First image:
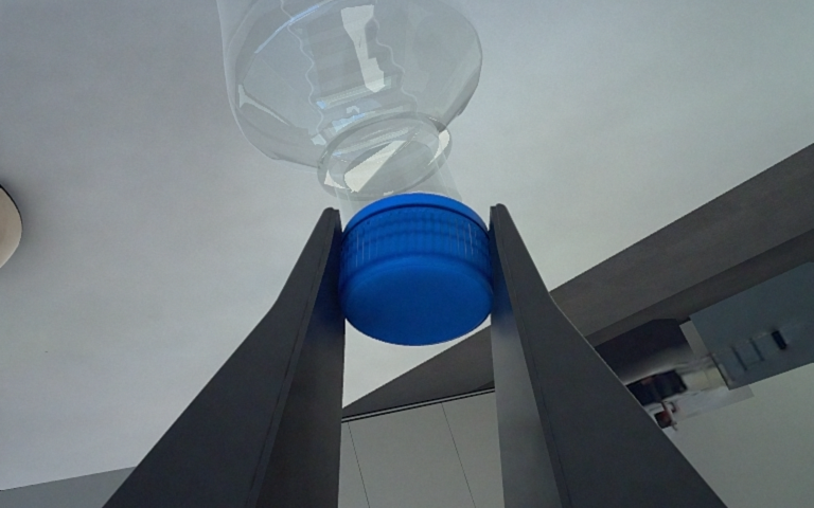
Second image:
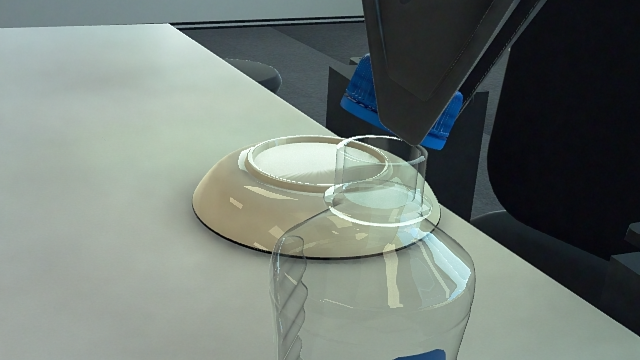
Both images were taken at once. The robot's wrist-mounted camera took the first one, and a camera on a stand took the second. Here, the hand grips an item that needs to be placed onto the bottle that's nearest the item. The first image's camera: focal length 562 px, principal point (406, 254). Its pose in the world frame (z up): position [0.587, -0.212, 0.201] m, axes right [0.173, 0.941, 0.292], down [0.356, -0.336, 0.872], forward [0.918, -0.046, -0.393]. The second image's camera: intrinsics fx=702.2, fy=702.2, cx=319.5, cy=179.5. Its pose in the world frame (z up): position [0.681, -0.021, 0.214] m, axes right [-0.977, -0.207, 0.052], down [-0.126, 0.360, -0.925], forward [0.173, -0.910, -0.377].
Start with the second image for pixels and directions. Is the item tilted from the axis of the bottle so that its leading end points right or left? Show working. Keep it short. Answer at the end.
Leading end at (390, 126)
10 mm back along its center line: (405, 94)
If it were straight, that would be at (393, 92)
The difference has a component of 11.5 px right
At about 3.54 px/mm, that's 11.5 / 3.54 = 3.2 mm
Its tail end leans asin(3.2 / 10) = 19° that way, so its leading end points left
So: Left

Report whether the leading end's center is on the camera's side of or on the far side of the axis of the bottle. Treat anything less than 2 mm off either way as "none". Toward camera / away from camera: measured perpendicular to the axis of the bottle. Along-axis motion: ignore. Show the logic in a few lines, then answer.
The second image: leading end at (390, 126), bottle at (382, 149)
The first image: leading end at (415, 245), bottle at (406, 220)
Let g be the gap along the axis, d the offset away from the second image's camera, and s the offset to the right in the second image
s ≈ 1.8 mm
In the second image it looks 6.8 mm out along the axis: 0.94 g + 0.33 d = 6.8
In the first image it looks 0.1 mm across the axis (right is positive): -0.99 d - 0.12 s = 0.1
Solving: g = 7.3 mm, d = -0.3 mm
So: none

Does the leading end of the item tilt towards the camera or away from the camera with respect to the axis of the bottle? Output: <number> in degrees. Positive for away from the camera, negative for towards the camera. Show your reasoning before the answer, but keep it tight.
If it were straight, the item would be seen about 73° from end-on
It's seen about 84° from end-on
Its tail end leans 84 - 73 = 11° away from the camera, so its leading end points towards the camera
So: -11
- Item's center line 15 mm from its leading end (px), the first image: (417, 303)
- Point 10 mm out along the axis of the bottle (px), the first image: (419, 259)
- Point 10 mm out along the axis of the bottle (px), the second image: (385, 116)
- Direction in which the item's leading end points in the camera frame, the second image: [-0.39, 0.90, 0.21]
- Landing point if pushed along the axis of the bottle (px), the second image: (388, 150)
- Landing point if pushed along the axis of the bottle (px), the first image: (405, 216)
